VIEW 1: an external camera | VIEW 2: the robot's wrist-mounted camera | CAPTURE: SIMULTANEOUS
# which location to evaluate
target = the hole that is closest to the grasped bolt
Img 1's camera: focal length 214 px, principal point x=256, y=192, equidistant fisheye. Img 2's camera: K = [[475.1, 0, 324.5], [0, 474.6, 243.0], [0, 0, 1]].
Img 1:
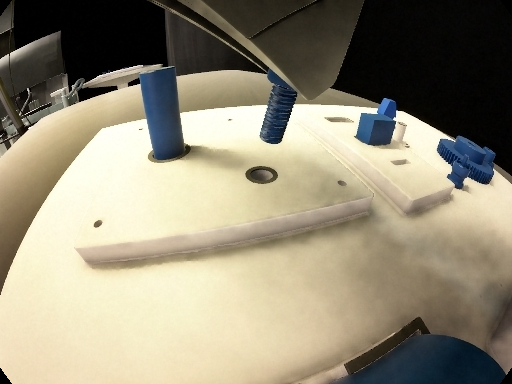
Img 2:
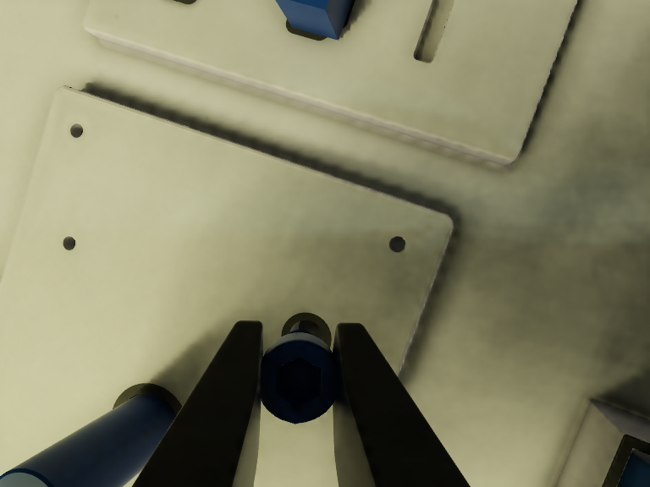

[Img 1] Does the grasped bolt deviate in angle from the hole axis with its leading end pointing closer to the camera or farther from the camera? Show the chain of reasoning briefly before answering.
Leading end at x=270, y=137
20 mm back along its center line: x=287, y=84
If it were straight, that would be at x=273, y=80
The difference has a component of 1.3 px closer to the camera
At about 0.46 px/mm, that's 1.3 / 0.46 = 2.8 mm
Its rear end leans asin(2.8 / 20) = 8° that way, so its leading end points farther from the camera
Answer: farther
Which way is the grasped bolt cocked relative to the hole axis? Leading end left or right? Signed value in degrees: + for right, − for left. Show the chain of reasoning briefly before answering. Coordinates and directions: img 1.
Leading end at x=270, y=137
20 mm back along its center line: x=287, y=84
If it were straight, that would be at x=273, y=80
The difference has a component of 13.3 px right
At about 3.29 px/mm, that's 13.3 / 3.29 = 4.0 mm
Its rear end leans asin(4.0 / 20) = 12° that way, so its leading end points left
Answer: -12
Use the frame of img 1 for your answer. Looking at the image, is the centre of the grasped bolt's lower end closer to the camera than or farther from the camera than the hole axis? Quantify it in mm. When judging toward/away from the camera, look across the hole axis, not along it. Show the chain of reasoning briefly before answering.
Img 1: leading end at x=270, y=137, hole at x=261, y=174
Img 2: leading end at x=299, y=348, hole at x=306, y=338
Let g be the gap along the axis, d the offset away from img 1's camera, and s the offset to the right in img 1
s ≈ 2.6 mm
In img 1 it looks 12.8 mm out along the axis: 0.84 g + 0.54 d - 0.01 s = 12.8
In img 2 it looks 0.6 mm across the axis (down is positive): -0.99 d - 0.11 s = 0.6
Solving: g = 15.8 mm, d = -0.9 mm
Answer: closer, 0.9 mm
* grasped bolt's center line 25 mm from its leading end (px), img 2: x=298, y=376
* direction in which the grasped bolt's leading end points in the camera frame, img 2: [-0.05, 0.04, 1.00]
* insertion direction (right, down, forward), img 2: [0.19, -0.03, 0.98]
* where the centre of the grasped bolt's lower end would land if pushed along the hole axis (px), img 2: x=315, y=332
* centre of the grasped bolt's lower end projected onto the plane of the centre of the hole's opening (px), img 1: x=268, y=175
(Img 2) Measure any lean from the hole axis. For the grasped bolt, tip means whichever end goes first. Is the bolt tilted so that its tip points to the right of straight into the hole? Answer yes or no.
no
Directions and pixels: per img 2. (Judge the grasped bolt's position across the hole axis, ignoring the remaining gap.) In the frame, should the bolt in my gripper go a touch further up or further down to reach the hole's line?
down
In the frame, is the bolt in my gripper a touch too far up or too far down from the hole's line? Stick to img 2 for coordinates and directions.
up
